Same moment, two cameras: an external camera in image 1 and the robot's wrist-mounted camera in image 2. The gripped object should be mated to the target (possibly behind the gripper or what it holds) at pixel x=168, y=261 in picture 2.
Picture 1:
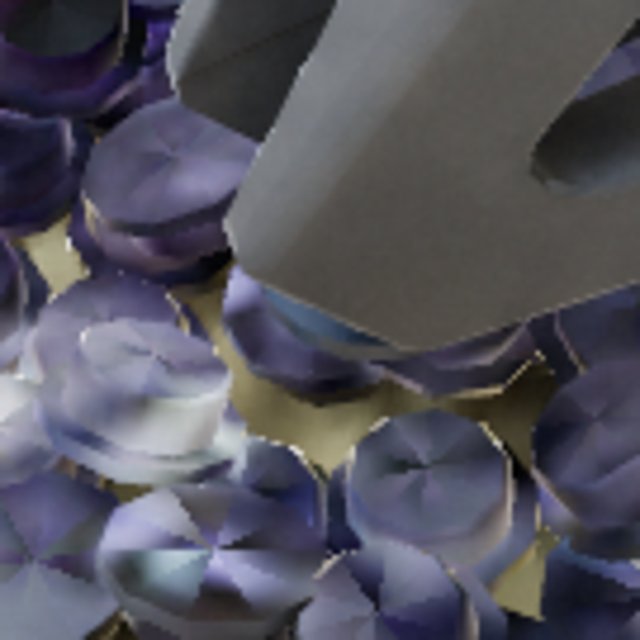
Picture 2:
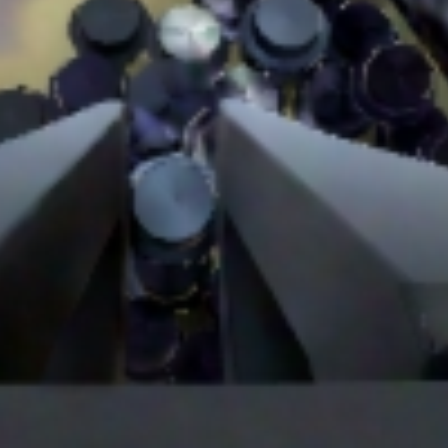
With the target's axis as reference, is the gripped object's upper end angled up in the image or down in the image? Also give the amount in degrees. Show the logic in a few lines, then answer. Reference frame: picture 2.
Bottom at [172, 211]
10 mm back along its center line: [173, 189]
If it were straight, that would be at [174, 185]
The difference has a component of 3.8 px down in the image
At about 8.81 px/mm, that's 3.8 / 8.81 = 0.4 mm
Its upper end leans asin(0.4 / 10) = 2° that way, so its bottom points up in the image
Answer: 2 deg down

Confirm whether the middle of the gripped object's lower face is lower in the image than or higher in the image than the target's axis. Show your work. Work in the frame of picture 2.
Bottom at [172, 211], target at [168, 261]
Gap along the axis ≈ 18.4 mm
Pushed straight on, it lands at [170, 250]
Its miss has a component of 11.1 px up in the image
Scale that way ≈ 7.17 px/mm
Offset = 11.1 / 7.17 = 1.5 mm
Answer: Higher
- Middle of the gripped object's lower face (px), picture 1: [377, 268]
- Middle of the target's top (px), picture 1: [426, 468]
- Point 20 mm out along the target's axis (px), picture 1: [404, 246]
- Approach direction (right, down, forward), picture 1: [0.19, 0.69, 0.70]
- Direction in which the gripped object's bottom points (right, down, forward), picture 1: [0.15, 0.70, 0.70]
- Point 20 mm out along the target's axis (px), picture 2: [170, 220]
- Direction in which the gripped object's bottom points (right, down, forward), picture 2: [0.03, 0.19, 0.98]
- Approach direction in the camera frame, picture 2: [0.02, 0.23, 0.97]
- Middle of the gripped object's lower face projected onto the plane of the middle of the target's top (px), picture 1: [400, 471]
